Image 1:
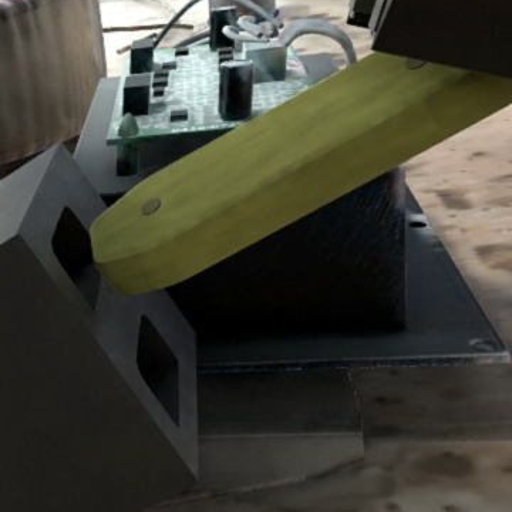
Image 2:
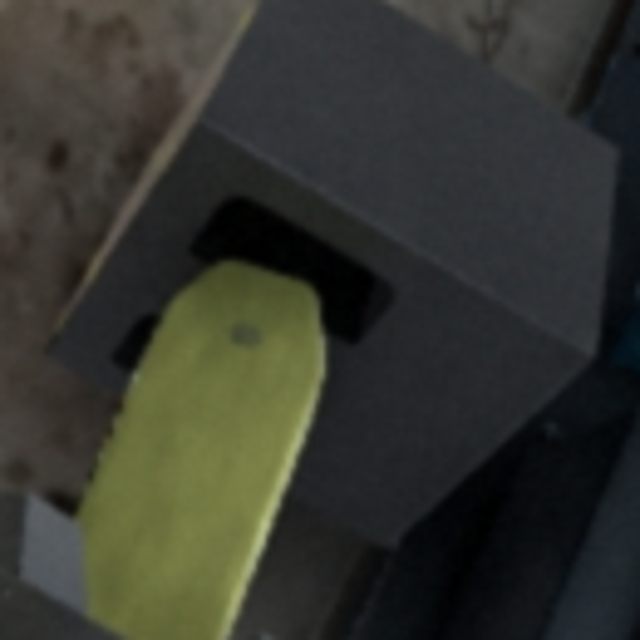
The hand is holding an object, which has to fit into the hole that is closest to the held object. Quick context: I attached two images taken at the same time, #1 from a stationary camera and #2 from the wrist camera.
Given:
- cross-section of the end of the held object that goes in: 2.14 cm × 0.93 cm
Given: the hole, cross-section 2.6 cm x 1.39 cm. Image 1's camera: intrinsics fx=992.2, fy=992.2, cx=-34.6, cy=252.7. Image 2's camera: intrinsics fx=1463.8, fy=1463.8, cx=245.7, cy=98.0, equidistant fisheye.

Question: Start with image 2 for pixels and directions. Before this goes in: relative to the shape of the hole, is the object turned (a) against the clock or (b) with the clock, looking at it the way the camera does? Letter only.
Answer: a

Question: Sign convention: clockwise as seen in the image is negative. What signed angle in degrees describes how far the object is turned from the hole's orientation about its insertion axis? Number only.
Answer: 19.3

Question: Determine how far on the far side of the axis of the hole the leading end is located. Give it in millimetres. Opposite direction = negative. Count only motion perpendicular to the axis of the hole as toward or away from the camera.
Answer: +2

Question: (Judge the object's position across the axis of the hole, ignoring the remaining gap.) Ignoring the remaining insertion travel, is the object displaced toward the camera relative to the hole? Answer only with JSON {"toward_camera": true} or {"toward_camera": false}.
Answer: {"toward_camera": false}

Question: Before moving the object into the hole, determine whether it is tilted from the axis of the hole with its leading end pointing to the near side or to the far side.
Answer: near side

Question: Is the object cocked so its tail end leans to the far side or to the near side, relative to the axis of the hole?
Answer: far side

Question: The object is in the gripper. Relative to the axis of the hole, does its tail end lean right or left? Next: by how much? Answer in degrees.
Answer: left, 0.5°

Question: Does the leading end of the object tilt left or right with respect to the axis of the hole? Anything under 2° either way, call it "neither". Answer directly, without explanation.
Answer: neither

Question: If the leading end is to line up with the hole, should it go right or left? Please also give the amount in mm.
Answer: right, 3 mm

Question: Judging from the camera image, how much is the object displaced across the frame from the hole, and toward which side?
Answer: 3 mm toward the left
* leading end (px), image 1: (99, 260)
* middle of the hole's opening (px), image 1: (79, 252)
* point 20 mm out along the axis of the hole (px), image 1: (174, 195)
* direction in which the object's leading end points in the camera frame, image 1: [-0.81, 0.46, 0.35]
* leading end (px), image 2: (266, 288)
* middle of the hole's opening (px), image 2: (294, 270)
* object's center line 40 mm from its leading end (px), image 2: (166, 525)
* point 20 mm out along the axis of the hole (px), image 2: (254, 374)
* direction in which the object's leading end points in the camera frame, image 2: [0.29, -0.57, 0.77]
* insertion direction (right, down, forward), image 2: [0.26, -0.53, 0.80]
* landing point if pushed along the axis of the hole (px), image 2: (271, 274)
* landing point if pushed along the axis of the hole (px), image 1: (86, 268)

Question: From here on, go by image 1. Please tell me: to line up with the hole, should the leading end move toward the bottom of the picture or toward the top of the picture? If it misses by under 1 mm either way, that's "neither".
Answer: up
